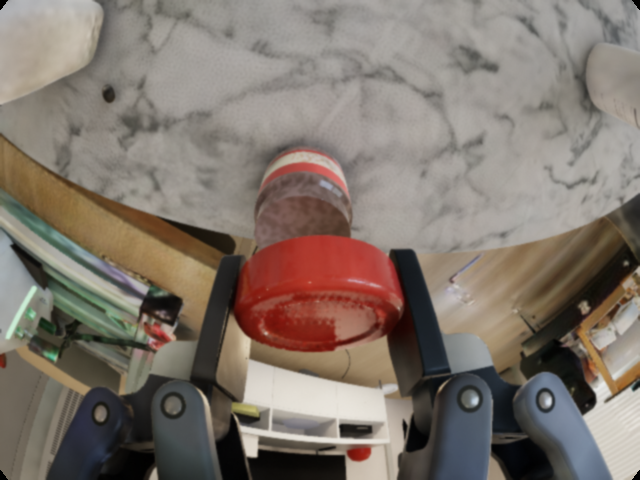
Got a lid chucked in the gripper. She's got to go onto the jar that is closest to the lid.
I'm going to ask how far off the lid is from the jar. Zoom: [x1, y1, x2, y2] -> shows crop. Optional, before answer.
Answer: [150, 90, 490, 430]
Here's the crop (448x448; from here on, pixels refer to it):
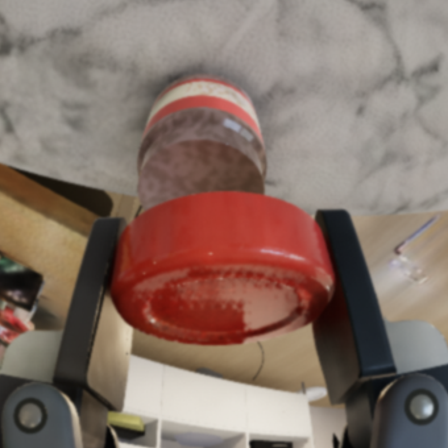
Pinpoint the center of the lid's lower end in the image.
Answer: (221, 259)
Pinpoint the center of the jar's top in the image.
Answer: (200, 195)
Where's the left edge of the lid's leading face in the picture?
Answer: (119, 259)
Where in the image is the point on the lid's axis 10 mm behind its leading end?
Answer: (223, 302)
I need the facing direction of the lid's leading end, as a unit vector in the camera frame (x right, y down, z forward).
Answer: [-0.04, -0.76, 0.65]
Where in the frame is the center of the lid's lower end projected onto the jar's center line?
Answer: (197, 291)
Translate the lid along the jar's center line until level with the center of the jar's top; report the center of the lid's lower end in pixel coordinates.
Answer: (219, 163)
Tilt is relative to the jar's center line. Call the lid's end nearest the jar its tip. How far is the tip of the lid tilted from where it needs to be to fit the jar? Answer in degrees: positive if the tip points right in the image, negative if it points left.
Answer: -2°
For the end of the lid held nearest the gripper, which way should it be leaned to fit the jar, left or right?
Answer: left
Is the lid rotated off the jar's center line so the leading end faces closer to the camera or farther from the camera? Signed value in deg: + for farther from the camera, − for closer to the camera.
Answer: -10
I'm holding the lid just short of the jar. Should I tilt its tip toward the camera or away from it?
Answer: Away from the camera.
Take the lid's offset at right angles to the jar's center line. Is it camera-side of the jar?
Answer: Yes.
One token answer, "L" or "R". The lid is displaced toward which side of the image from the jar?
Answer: R
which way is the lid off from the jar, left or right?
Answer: right
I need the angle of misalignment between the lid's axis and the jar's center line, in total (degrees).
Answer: 10°
